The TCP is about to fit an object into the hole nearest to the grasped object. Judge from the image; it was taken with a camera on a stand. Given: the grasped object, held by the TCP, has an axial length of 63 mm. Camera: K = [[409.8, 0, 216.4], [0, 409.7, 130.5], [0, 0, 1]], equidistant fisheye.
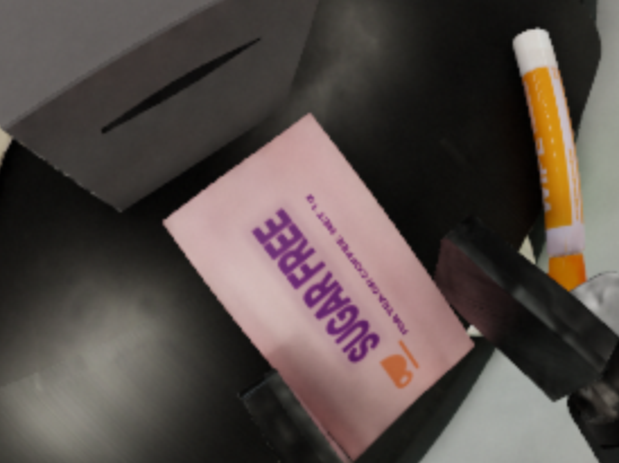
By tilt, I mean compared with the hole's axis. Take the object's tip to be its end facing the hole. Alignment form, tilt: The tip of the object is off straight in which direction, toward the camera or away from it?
The tip is off straight by 6° toward the camera.

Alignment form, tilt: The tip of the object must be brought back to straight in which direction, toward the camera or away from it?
The tip must be brought back 6° away from the camera.

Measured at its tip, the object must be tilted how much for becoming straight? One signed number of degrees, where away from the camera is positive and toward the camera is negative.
+6°
